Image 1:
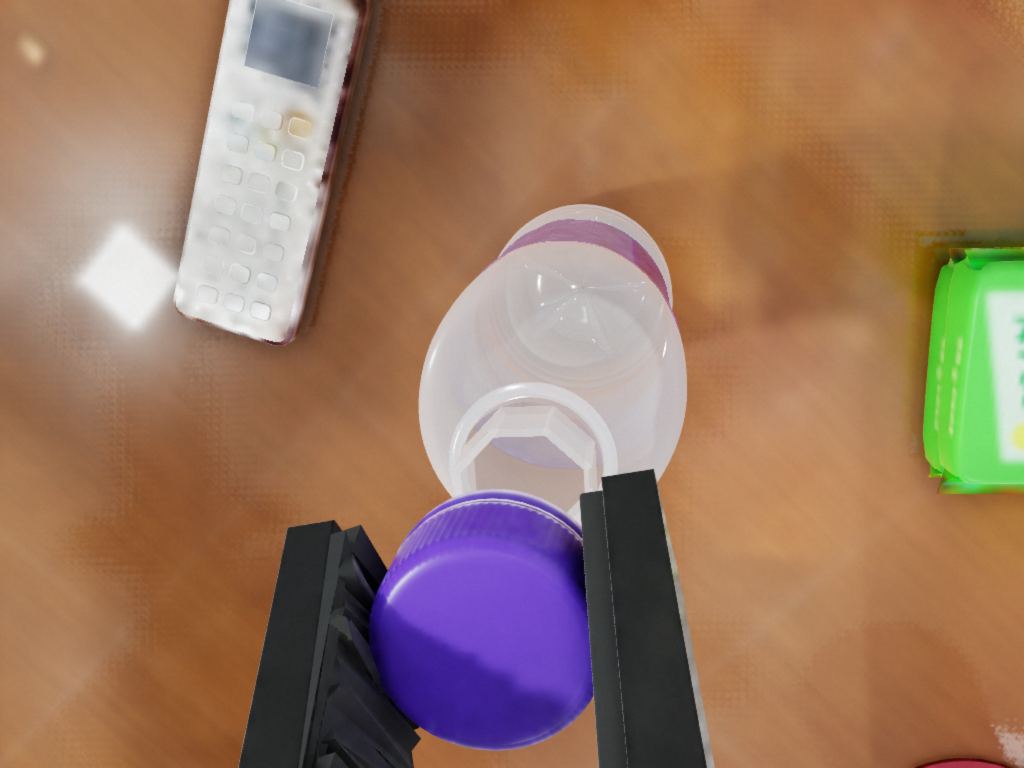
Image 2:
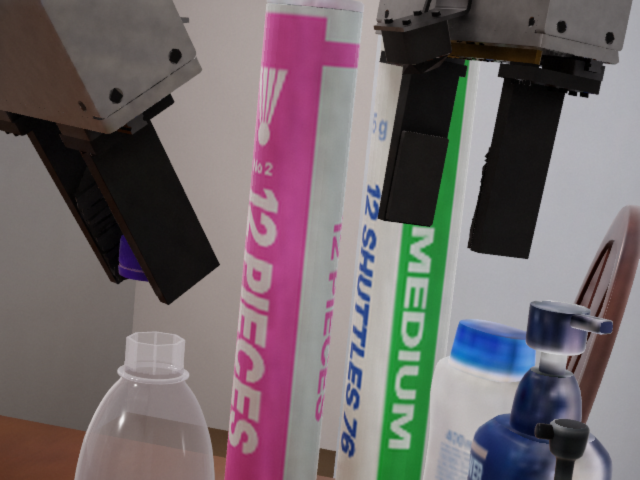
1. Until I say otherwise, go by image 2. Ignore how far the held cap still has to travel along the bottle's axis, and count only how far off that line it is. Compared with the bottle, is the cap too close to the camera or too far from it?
Too close

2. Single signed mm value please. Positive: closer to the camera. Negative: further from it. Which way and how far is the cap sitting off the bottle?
0.9

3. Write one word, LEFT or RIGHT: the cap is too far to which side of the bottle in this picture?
LEFT

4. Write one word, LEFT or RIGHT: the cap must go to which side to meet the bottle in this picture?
RIGHT
